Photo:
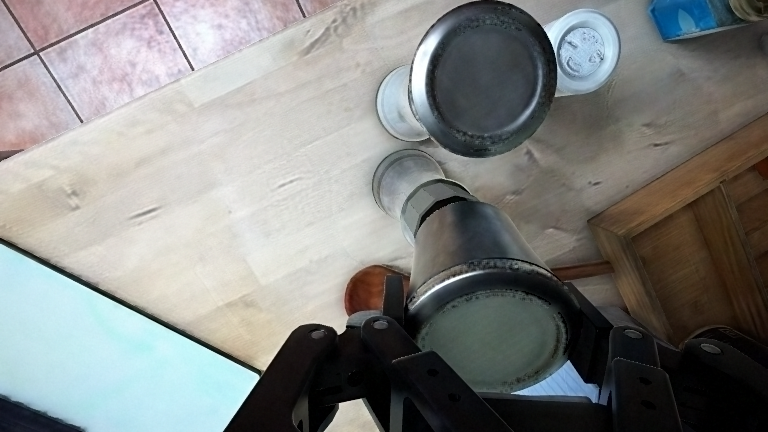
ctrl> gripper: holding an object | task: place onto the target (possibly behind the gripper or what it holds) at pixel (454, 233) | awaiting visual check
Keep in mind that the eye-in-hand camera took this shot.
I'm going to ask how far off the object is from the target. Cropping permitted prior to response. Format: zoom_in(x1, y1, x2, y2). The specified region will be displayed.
zoom_in(330, 150, 550, 370)
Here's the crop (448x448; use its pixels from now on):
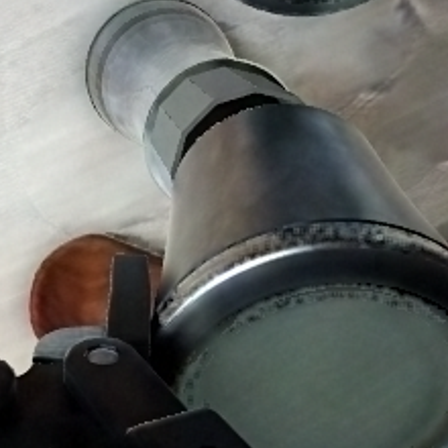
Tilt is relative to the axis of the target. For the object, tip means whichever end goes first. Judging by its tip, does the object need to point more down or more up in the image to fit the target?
down
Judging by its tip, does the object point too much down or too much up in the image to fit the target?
up
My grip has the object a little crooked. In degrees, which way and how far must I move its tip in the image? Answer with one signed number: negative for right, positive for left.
6.4°
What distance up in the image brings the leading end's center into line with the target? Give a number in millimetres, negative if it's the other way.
+1
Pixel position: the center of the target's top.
[254, 170]
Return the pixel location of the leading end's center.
[274, 192]
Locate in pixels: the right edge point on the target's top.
[336, 168]
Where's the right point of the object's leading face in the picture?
[378, 196]
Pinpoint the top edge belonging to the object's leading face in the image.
[285, 101]
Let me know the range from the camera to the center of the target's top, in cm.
21.2 cm
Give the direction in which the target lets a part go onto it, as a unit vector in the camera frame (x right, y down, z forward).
[-0.09, -0.23, 0.97]
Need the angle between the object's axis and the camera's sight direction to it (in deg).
36.5°
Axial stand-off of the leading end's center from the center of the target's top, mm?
17 mm
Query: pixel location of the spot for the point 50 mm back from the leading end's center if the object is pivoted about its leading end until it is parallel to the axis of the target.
[356, 277]
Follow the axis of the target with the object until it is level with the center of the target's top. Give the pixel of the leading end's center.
[254, 172]
